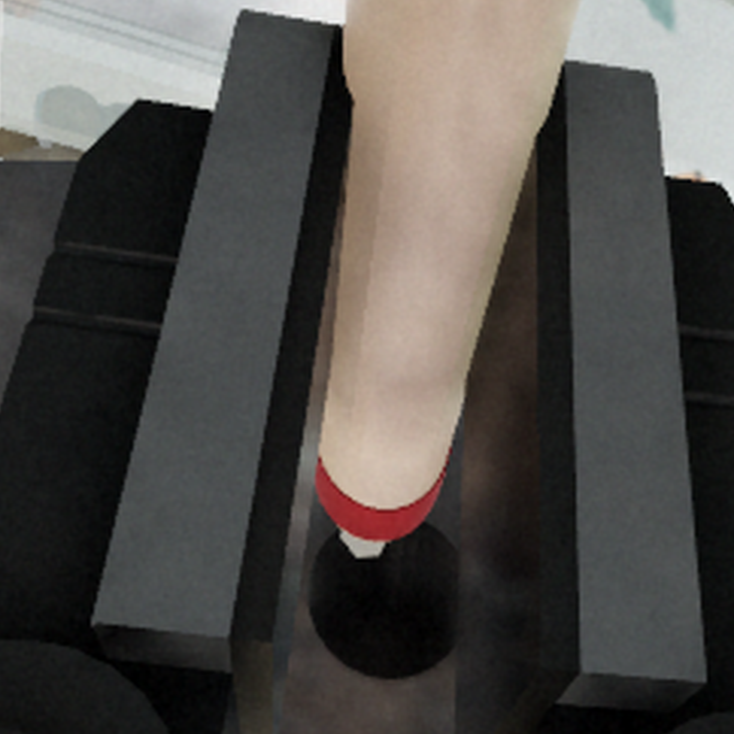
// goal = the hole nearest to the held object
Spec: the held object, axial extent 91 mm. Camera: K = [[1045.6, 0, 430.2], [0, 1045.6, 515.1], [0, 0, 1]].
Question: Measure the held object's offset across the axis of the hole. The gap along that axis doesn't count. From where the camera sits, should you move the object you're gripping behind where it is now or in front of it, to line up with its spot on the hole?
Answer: In front

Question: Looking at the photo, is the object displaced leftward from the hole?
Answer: Yes

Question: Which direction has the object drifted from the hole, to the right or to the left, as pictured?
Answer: It has drifted to the left.

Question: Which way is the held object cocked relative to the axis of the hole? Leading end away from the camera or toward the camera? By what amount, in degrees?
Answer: Away, 11 deg

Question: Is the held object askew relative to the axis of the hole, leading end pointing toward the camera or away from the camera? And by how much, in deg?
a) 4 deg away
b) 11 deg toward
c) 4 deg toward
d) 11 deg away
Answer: d

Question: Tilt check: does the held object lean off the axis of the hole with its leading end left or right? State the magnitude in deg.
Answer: Left, 3 deg

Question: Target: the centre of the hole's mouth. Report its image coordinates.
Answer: [389, 590]

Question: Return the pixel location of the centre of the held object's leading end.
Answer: [366, 528]

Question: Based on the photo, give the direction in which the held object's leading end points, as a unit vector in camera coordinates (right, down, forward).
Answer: [-0.13, 0.45, 0.88]

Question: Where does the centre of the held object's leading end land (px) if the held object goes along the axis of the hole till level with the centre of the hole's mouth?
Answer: [365, 550]

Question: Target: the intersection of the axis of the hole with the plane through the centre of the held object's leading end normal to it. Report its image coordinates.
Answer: [391, 569]

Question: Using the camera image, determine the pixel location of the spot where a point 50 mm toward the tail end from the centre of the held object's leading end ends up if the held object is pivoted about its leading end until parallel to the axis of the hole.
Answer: [393, 27]
